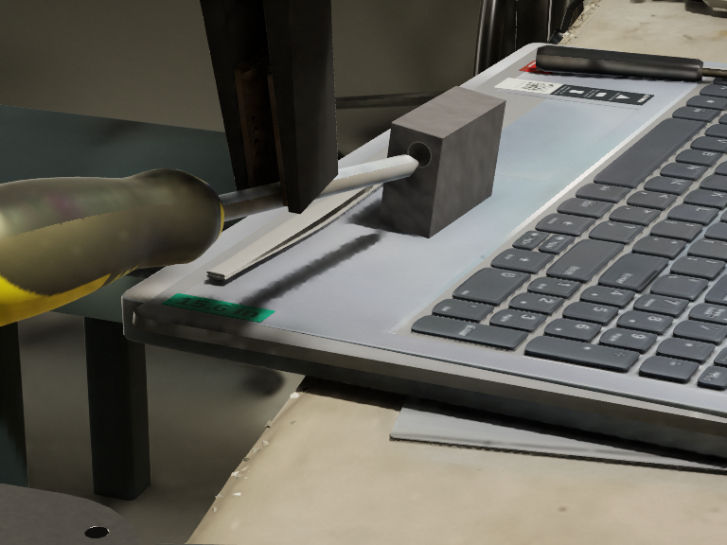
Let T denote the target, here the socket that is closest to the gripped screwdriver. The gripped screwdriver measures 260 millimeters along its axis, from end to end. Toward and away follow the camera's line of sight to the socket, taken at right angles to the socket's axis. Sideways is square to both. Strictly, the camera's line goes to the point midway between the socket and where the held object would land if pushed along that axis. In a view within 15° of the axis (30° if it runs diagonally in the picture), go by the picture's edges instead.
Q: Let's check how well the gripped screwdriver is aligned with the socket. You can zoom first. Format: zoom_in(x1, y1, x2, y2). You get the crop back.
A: zoom_in(350, 120, 450, 220)
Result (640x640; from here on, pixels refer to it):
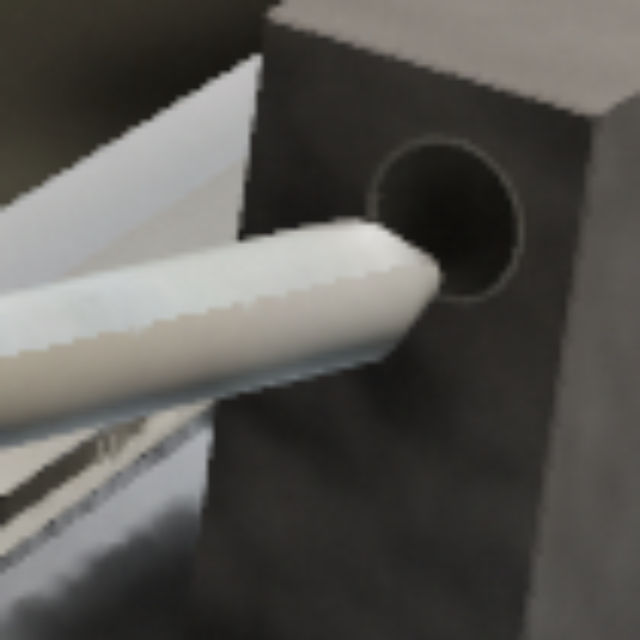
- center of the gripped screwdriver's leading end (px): (424, 276)
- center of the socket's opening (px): (444, 221)
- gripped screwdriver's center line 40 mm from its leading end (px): (84, 354)
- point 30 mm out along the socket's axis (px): (183, 378)
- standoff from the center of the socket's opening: 2.0 mm
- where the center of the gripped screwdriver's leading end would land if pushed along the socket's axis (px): (441, 265)
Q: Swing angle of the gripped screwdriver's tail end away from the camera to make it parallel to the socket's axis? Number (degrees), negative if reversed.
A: 7
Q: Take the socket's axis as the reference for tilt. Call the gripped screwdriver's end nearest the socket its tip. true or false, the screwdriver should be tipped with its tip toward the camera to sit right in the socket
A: true
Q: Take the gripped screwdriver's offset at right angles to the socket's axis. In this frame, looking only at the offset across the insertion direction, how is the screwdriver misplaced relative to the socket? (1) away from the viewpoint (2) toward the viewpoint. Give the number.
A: 1
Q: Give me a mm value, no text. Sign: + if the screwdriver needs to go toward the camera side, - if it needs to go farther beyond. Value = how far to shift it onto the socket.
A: 1.7
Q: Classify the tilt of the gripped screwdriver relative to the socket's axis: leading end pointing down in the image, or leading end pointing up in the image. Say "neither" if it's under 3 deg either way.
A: down
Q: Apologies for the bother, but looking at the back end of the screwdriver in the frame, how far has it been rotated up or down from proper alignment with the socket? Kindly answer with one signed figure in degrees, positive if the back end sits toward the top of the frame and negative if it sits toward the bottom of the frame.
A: +8°
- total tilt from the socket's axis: 11 deg
